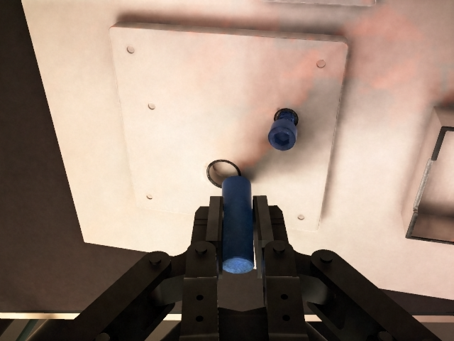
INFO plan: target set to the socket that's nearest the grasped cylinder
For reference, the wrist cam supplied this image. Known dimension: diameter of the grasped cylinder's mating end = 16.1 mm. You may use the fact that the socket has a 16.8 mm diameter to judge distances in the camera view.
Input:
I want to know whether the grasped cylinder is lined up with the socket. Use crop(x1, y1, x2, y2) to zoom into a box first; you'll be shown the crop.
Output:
crop(160, 120, 340, 300)
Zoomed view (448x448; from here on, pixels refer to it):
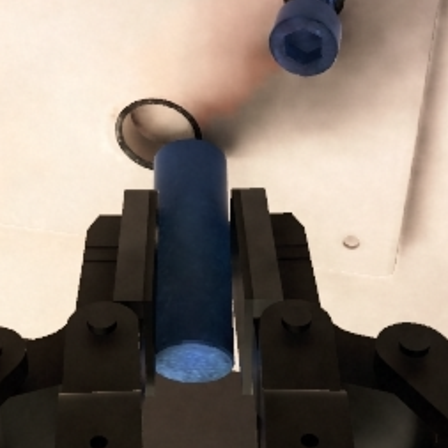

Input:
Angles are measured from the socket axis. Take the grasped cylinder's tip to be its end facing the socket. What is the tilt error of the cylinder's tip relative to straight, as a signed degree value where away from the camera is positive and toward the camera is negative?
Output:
-10°

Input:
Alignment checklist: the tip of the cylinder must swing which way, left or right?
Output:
right

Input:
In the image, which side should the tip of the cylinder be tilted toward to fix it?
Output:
Right

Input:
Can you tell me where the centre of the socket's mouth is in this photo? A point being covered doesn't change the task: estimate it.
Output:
(158, 135)

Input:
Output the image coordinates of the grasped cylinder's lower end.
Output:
(190, 161)

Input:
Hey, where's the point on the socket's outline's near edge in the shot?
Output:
(167, 106)

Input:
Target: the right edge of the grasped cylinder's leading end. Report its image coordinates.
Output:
(226, 166)

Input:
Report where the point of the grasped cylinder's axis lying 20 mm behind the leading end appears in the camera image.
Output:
(191, 236)

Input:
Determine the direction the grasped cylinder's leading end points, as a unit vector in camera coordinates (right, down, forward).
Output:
[0.01, -0.74, 0.67]

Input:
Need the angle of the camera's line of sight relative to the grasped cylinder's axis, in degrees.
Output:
50

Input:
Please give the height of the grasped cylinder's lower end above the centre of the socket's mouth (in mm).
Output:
5.7

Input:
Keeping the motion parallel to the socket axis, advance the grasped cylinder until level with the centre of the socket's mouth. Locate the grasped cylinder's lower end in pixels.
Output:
(195, 146)

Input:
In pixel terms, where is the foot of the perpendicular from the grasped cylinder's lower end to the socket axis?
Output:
(152, 150)
